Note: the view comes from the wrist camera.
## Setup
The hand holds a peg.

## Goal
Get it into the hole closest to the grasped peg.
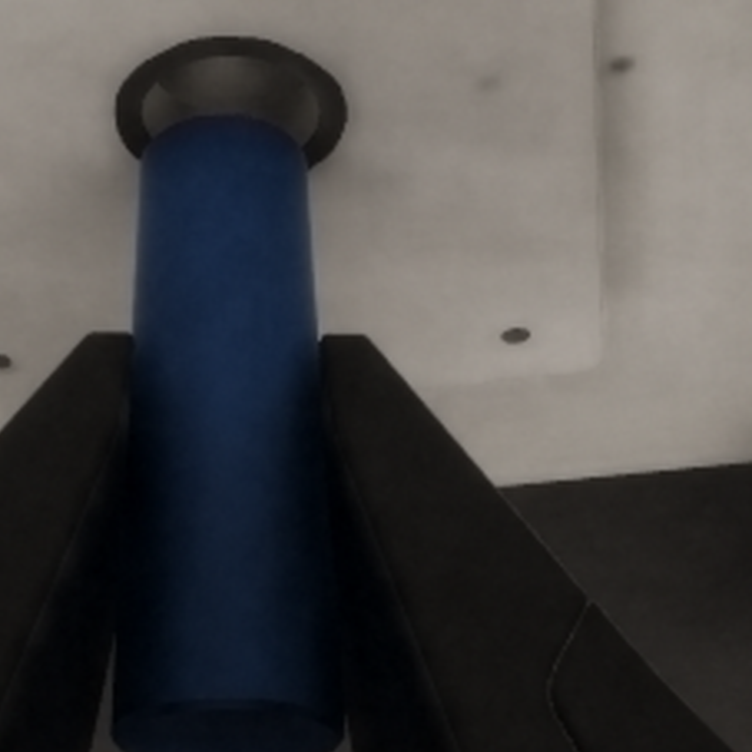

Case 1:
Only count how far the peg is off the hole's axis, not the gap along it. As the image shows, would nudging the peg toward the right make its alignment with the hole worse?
No

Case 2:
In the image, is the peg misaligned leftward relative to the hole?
Yes

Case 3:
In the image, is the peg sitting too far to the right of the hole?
No

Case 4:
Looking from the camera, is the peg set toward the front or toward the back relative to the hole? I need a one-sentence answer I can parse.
It is set toward the back.

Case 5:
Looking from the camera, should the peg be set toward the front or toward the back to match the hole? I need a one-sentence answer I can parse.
It should be set toward the front.

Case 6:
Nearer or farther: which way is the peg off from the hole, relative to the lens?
Farther
